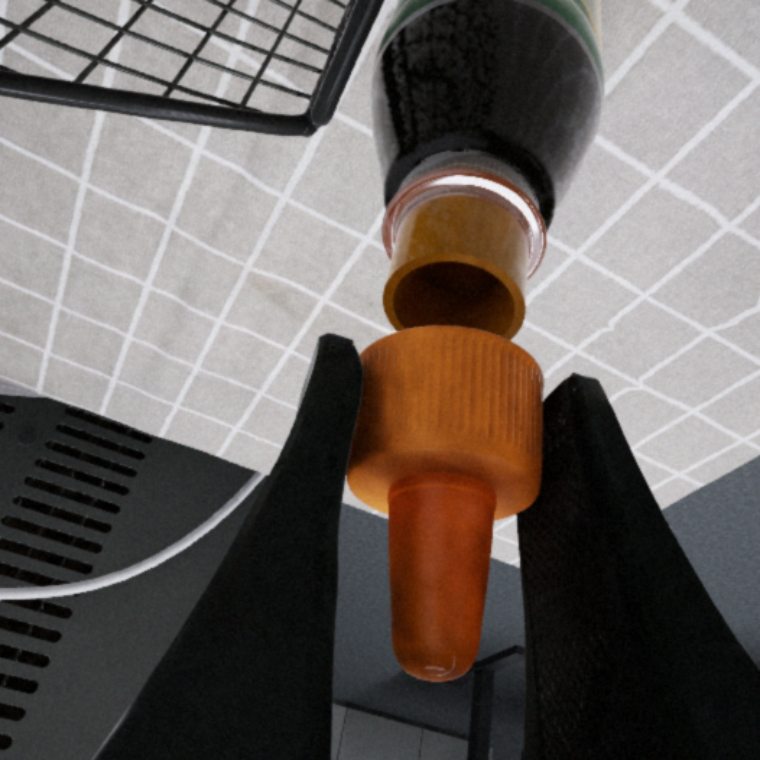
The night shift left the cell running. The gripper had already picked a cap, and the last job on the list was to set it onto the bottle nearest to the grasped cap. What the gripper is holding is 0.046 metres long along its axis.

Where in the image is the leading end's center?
(447, 381)
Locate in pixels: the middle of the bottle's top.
(453, 308)
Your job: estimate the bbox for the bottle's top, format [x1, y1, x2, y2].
[382, 253, 524, 355]
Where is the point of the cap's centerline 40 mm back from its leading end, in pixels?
(434, 631)
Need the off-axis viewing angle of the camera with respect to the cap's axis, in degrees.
58°
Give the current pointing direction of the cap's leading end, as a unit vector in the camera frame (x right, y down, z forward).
[0.06, -0.84, 0.54]
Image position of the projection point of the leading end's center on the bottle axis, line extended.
(444, 367)
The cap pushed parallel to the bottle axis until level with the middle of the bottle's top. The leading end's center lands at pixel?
(455, 322)
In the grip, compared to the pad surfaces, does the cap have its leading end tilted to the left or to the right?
right
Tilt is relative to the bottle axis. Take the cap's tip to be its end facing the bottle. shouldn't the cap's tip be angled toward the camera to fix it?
no
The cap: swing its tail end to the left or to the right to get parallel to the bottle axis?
left
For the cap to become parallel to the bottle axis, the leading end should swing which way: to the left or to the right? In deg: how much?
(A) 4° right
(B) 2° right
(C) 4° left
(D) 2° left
A
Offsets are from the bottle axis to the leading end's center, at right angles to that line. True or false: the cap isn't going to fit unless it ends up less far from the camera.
True
